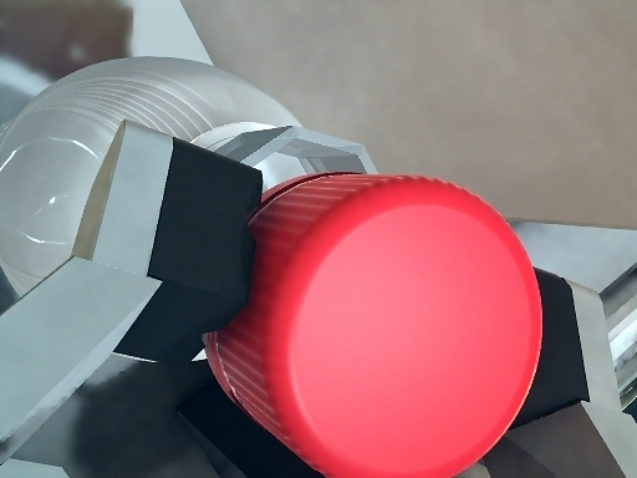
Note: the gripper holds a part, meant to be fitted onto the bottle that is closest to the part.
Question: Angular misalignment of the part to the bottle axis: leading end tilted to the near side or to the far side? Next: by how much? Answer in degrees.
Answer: 4° to the far side
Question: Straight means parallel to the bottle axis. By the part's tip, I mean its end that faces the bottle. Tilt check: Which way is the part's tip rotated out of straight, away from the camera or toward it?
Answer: The tip is rotated 4° away from the camera.
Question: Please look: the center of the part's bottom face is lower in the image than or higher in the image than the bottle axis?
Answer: lower
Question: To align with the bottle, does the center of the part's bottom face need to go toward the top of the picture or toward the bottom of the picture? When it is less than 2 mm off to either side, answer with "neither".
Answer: up
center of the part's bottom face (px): [328, 305]
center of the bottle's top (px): [311, 230]
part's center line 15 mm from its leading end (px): [388, 327]
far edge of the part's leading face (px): [437, 328]
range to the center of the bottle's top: 9.3 cm
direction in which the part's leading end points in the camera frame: [-0.39, -0.07, 0.92]
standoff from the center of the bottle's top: 5.4 mm
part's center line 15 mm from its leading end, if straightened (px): [397, 327]
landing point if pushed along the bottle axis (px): [307, 298]
